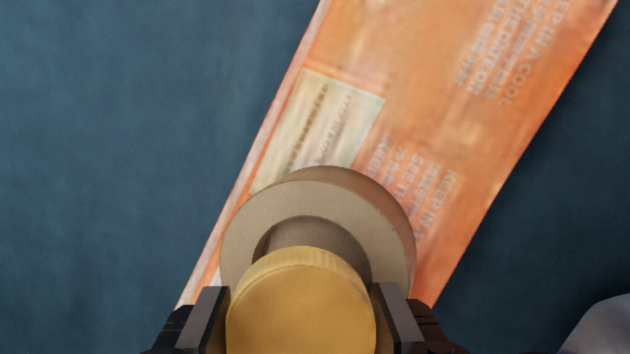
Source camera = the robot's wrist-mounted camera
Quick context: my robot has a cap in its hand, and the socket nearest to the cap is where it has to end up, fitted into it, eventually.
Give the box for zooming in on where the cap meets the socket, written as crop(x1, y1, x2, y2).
crop(180, 94, 440, 354)
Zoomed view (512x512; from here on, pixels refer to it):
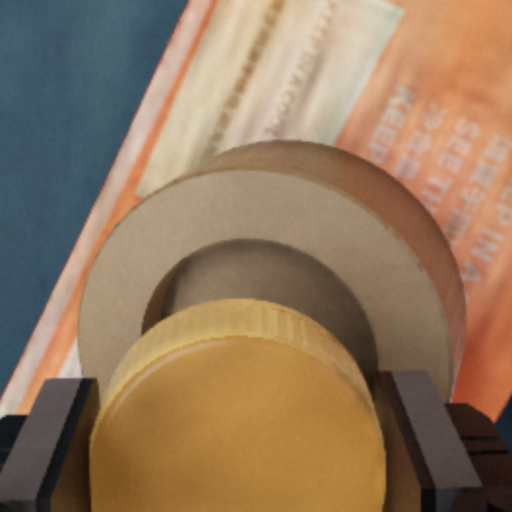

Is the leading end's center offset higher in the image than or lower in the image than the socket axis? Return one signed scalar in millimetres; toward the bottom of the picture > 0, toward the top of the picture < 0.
0.2

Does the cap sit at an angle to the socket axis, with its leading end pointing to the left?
Yes

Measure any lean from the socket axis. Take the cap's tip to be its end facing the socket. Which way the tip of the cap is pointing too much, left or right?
It points too much to the left.

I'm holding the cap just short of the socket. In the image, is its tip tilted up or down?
Down

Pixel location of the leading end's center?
(238,431)

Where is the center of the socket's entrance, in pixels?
(255,357)

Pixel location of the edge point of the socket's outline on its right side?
(378,370)

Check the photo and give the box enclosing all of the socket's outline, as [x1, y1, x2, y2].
[140, 238, 378, 472]

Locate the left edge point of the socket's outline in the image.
(140,346)

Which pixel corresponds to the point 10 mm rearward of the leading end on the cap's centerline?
(237,459)

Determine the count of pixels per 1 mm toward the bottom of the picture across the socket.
5.6

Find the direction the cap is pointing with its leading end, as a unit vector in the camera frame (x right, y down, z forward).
[-0.01, -0.13, 0.99]

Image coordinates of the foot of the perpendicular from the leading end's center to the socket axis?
(205,426)

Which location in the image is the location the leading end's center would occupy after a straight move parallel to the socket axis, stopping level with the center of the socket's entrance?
(284,362)

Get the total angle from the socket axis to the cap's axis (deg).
16.1
